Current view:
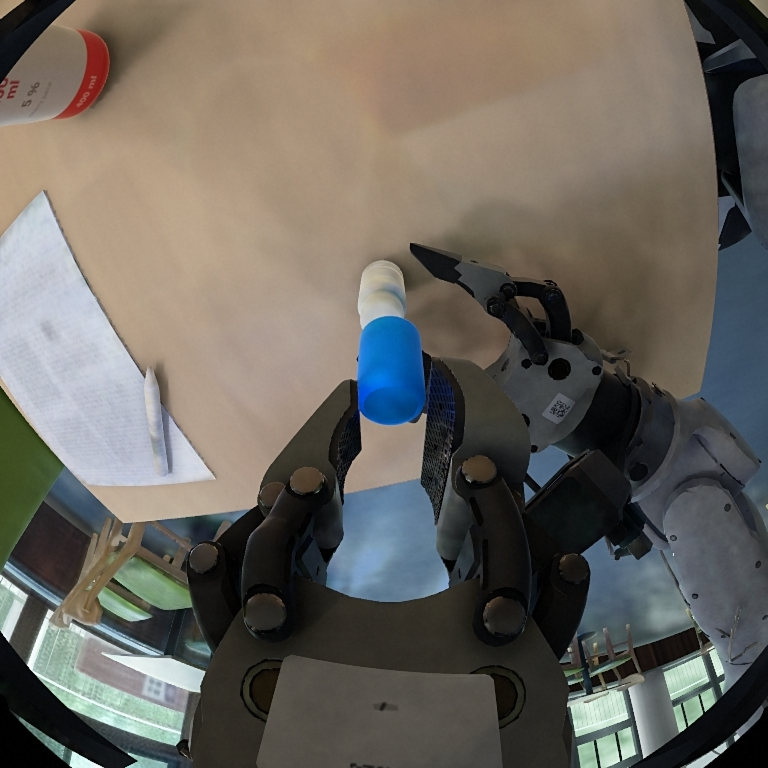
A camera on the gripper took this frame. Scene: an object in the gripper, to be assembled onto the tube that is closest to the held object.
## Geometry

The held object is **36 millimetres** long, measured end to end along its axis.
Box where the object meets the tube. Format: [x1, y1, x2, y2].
[280, 220, 510, 450]
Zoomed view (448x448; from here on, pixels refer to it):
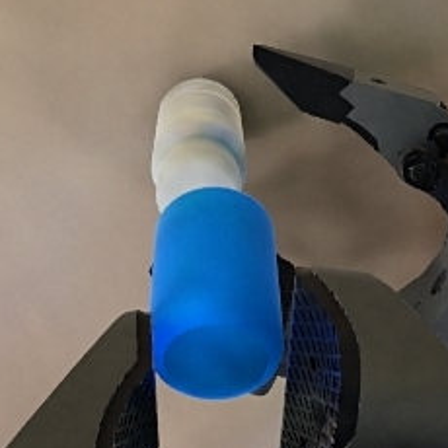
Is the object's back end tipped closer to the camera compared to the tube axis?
no
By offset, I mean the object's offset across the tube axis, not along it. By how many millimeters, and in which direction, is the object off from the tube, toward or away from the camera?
6.5 mm toward the camera
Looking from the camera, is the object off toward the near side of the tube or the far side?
Near side
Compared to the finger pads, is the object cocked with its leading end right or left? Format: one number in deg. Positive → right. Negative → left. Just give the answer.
-1.4
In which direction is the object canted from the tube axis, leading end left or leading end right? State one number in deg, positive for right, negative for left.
+0.6
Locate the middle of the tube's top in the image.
(199, 196)
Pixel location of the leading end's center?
(214, 235)
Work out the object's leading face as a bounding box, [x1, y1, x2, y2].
[155, 186, 273, 279]
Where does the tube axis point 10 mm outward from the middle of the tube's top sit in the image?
(199, 215)
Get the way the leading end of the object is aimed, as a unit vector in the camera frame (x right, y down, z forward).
[0.01, -0.69, 0.72]
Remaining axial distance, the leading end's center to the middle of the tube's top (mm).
31.8 mm
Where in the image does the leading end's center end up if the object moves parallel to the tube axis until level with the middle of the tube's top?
(212, 173)
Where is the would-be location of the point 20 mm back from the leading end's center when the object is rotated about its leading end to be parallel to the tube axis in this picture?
(216, 287)
